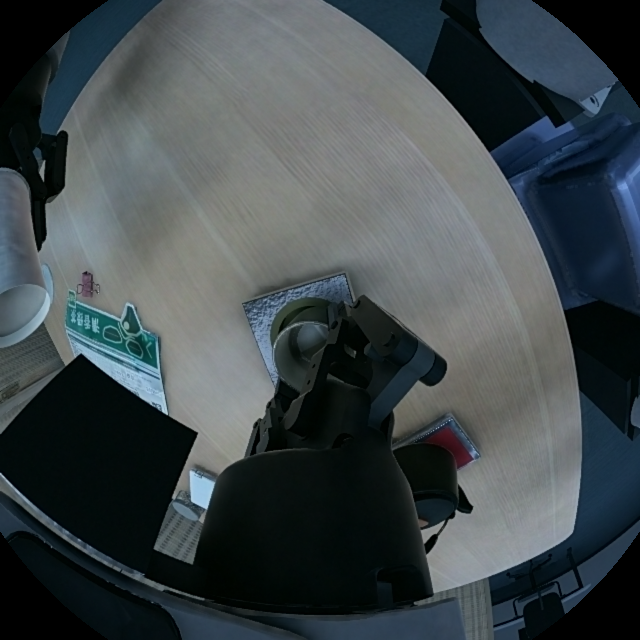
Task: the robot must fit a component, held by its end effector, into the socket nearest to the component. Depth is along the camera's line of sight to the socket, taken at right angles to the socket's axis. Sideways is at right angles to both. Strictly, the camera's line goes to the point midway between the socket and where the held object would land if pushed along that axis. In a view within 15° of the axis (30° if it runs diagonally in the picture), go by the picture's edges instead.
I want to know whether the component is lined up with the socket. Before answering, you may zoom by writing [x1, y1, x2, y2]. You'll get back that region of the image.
[240, 260, 410, 430]
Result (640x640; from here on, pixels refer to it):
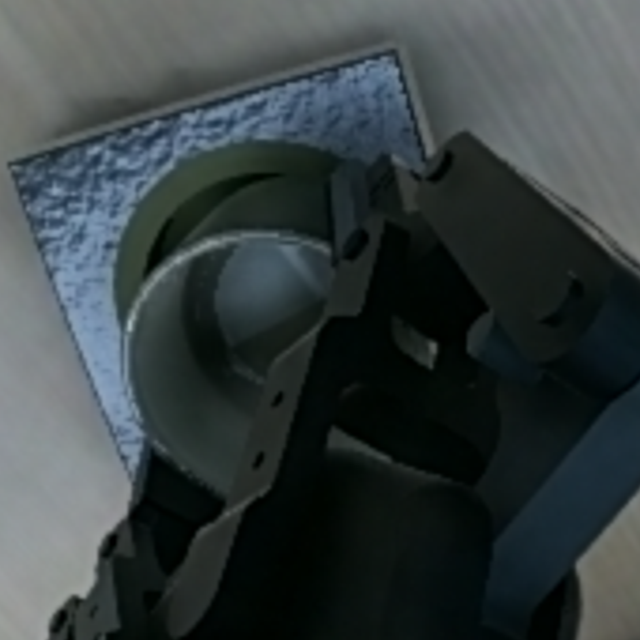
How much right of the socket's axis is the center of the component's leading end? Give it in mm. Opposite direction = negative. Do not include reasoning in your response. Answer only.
6.7
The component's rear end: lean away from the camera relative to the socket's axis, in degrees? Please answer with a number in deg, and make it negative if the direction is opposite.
1
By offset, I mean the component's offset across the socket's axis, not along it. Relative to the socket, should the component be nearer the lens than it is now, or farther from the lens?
Farther
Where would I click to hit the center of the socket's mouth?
[272, 305]
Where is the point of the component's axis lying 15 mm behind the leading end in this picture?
[296, 328]
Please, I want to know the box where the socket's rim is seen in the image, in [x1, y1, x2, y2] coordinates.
[143, 173, 408, 424]
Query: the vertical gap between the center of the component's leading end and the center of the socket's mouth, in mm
2.0
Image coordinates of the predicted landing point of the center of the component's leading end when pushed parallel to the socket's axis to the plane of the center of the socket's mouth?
[311, 296]
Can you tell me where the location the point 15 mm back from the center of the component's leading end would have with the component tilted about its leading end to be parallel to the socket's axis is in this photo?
[298, 327]
